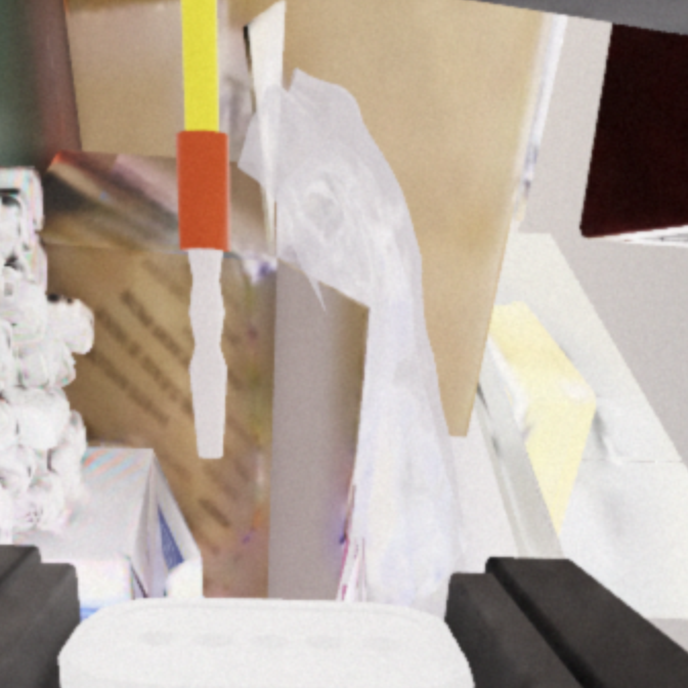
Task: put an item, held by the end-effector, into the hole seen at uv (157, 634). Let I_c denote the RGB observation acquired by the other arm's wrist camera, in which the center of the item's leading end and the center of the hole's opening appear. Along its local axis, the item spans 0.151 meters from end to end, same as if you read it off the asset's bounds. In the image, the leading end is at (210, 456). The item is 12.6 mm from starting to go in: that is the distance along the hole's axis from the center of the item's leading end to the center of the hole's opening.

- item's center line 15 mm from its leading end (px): (203, 190)
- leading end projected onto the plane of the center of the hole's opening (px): (212, 634)
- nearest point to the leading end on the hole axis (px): (149, 455)
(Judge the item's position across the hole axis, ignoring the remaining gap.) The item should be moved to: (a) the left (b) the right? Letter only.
a
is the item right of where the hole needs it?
yes
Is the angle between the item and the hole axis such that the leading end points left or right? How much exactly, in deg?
right, 1°
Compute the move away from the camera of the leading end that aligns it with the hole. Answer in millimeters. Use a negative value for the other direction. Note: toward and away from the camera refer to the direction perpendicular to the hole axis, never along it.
0.0
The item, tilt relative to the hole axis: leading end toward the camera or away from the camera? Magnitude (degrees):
0°
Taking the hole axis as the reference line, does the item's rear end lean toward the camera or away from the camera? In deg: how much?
0°
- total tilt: 1°
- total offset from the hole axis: 4.0 mm
